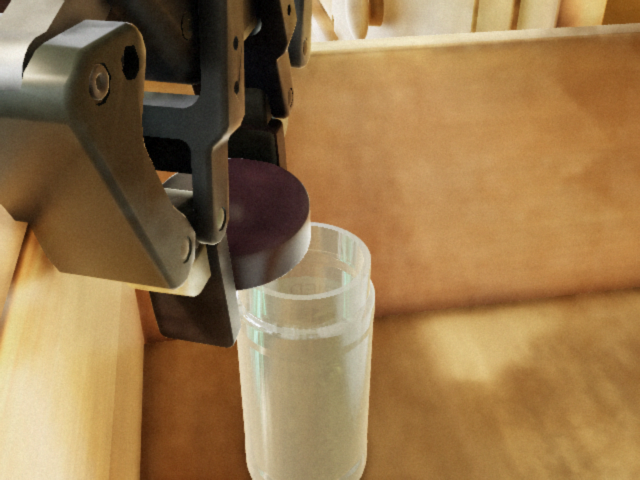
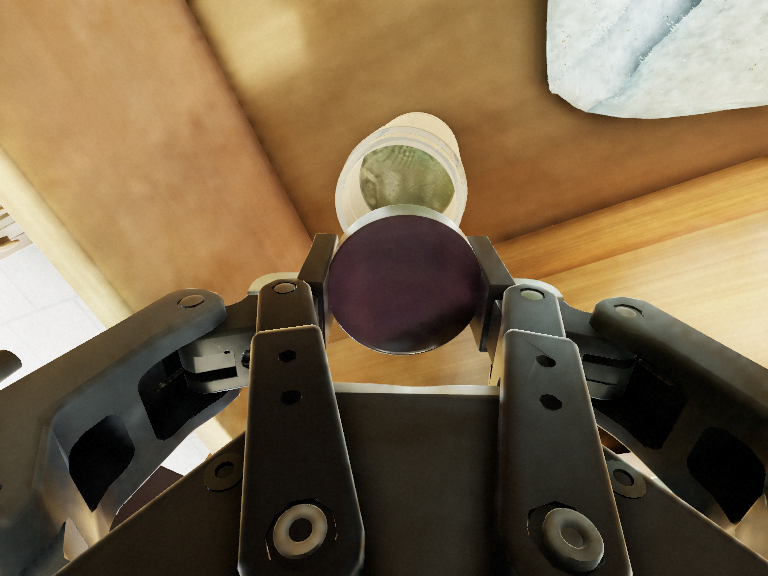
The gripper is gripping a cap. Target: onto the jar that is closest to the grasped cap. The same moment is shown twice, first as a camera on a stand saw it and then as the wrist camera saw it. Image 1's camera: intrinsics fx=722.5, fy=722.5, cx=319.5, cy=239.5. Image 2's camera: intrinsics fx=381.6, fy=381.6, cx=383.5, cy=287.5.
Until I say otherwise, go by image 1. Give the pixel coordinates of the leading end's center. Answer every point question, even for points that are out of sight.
(232, 236)
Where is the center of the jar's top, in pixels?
(303, 257)
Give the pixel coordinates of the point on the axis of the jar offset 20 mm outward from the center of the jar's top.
(302, 197)
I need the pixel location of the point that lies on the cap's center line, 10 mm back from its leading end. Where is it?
(230, 208)
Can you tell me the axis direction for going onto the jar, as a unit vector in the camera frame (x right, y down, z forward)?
[0.01, 0.83, 0.56]
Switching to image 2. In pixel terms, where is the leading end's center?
(402, 274)
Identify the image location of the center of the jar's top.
(398, 205)
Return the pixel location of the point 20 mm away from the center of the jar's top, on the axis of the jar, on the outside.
(390, 227)
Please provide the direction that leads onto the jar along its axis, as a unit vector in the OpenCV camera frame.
[0.12, -0.47, 0.88]
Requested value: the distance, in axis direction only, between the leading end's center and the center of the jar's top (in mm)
6
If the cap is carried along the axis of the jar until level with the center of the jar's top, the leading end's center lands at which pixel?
(404, 267)
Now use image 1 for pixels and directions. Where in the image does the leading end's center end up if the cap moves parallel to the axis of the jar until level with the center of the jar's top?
(234, 253)
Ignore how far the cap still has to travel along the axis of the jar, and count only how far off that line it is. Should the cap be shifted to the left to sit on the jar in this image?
No
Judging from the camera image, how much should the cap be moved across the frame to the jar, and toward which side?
20 mm toward the right
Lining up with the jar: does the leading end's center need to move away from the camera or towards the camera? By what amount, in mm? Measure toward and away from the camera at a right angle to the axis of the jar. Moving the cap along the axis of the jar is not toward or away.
4 mm towards
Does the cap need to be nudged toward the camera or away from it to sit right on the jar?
Toward it
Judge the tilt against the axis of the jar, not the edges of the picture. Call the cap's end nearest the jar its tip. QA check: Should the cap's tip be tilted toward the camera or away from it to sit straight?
The tip should be tilted 7° toward the camera.
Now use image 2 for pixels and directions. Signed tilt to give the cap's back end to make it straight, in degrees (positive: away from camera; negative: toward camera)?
+3°
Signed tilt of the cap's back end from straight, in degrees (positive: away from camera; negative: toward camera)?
-3°
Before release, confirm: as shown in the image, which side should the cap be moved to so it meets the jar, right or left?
Left
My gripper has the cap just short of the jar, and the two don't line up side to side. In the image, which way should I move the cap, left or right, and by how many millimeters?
Left, 6 mm
